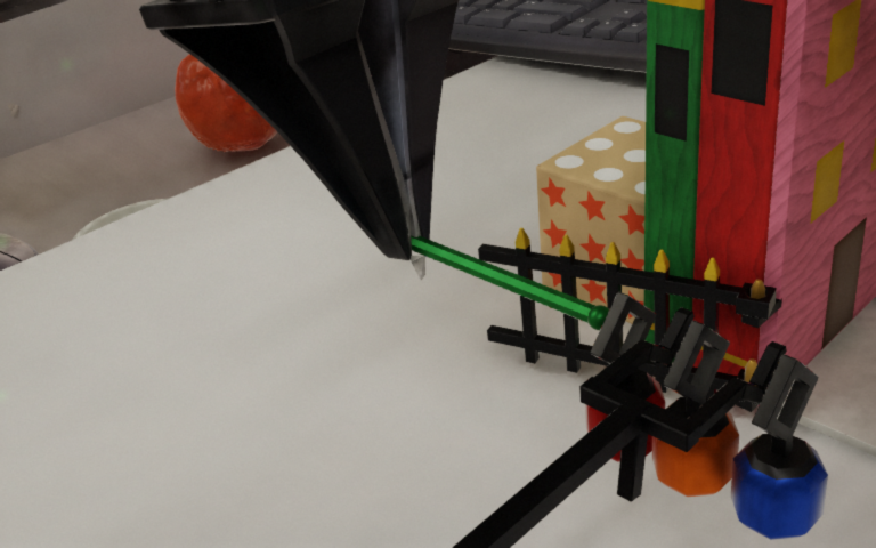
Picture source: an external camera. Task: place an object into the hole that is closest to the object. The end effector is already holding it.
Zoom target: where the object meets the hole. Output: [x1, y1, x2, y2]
[520, 180, 870, 530]
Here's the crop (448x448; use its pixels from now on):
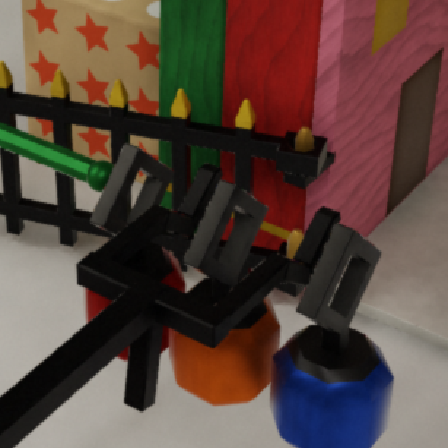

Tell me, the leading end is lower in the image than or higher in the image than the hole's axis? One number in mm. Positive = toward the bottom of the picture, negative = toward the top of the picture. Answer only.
-1.1

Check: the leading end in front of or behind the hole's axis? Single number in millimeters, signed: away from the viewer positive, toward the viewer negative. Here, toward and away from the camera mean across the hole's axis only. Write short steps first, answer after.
Leading end at [115, 181], hole at [218, 231]
Gap along the axis ≈ 21.9 mm
Pushed straight in, it lands at [231, 228]
Its miss has a component of 11.1 px away from the viewer
Scale that way ≈ 2.89 px/mm
Offset = 11.1 / 2.89 = 3.8 mm
Final answer: +3.8

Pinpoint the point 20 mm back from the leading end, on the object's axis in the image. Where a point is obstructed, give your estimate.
[22, 143]

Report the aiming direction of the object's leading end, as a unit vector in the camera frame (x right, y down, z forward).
[0.70, 0.30, -0.65]

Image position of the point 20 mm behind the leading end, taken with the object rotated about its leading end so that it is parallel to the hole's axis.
[21, 143]

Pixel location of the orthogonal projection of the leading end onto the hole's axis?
[101, 183]
